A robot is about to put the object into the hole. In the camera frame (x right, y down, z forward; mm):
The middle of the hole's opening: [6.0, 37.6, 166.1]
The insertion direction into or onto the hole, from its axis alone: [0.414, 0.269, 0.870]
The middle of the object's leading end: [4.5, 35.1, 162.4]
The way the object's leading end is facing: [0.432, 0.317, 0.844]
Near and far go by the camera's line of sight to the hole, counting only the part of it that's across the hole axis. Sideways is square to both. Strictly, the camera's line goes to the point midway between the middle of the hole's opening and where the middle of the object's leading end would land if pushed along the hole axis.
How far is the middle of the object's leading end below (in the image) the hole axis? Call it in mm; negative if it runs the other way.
-1.4
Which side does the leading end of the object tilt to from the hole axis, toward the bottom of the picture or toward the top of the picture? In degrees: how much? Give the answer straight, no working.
3 degrees down
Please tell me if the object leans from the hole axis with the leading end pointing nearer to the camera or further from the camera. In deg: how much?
2 degrees nearer
